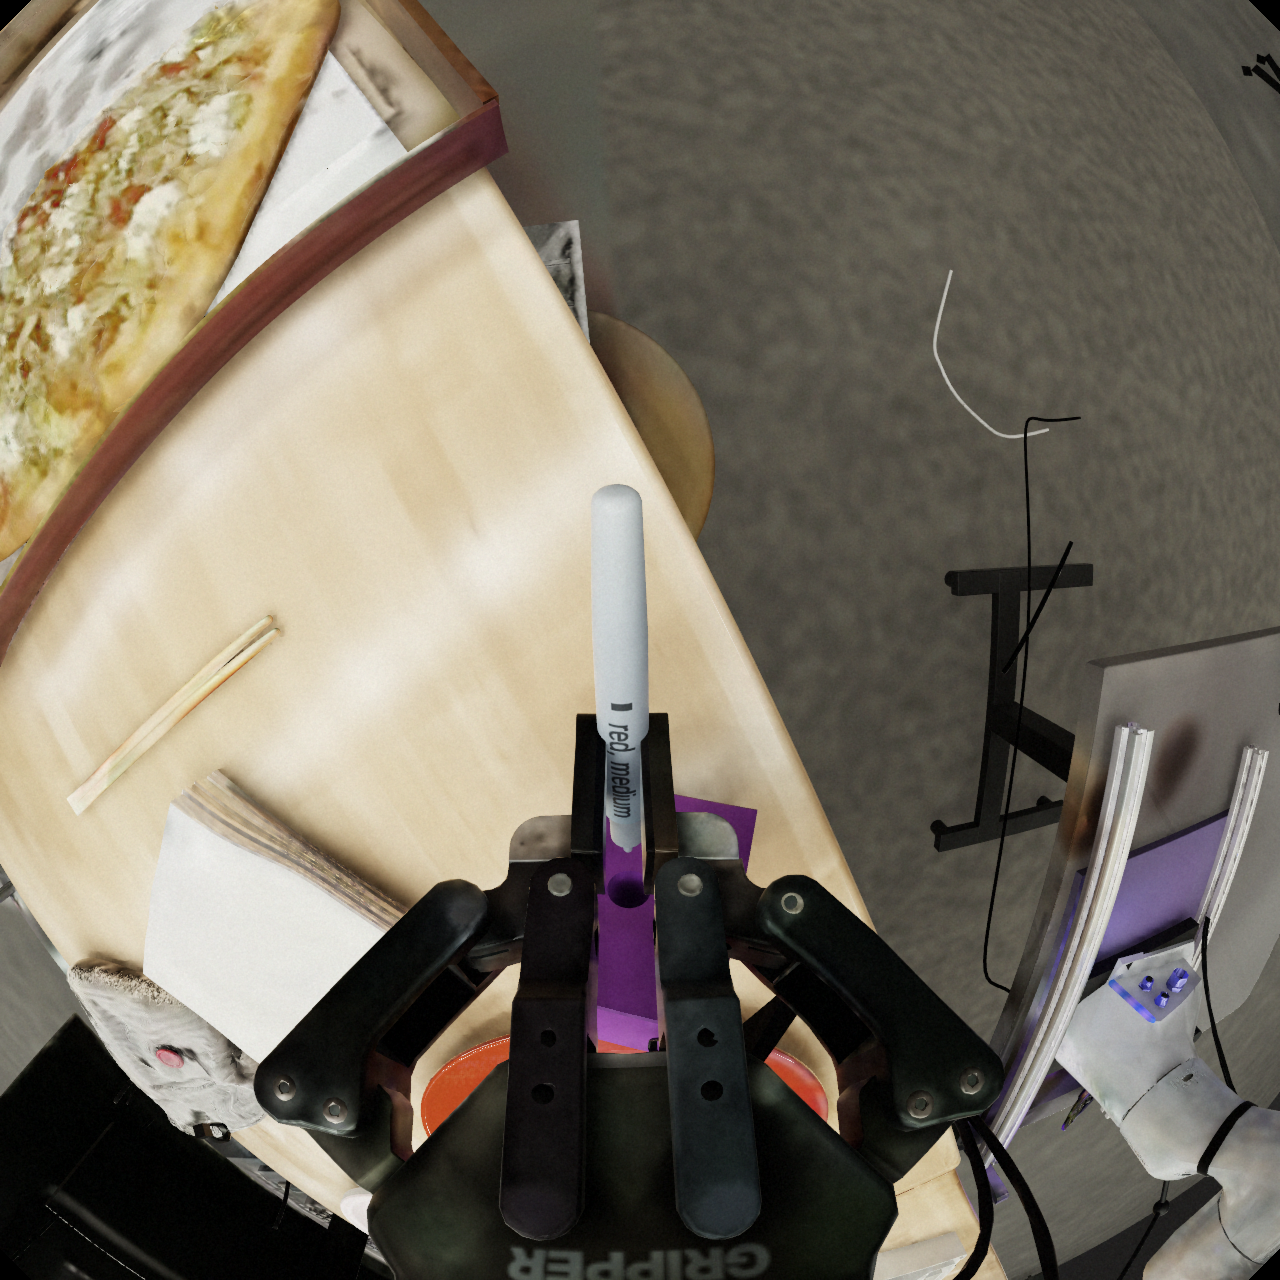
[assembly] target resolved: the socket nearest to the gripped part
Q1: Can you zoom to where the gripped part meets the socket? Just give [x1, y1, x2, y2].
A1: [530, 750, 750, 970]
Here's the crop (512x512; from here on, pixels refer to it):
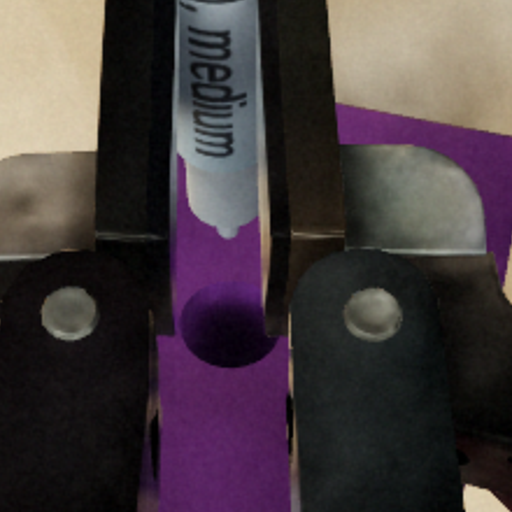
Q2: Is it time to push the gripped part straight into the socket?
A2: Yes. It's lined up and straight, so guide it straight in.
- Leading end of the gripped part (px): (228, 233)
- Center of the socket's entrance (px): (230, 323)
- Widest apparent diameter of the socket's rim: 102 px
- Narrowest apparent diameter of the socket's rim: 87 px
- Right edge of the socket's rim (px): (281, 322)
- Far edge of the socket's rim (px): (230, 280)
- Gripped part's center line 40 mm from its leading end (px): (221, 31)
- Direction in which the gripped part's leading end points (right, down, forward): [0.00, 0.77, 0.63]
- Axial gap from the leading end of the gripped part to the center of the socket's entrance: 24 mm
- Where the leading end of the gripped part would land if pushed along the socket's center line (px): (229, 323)
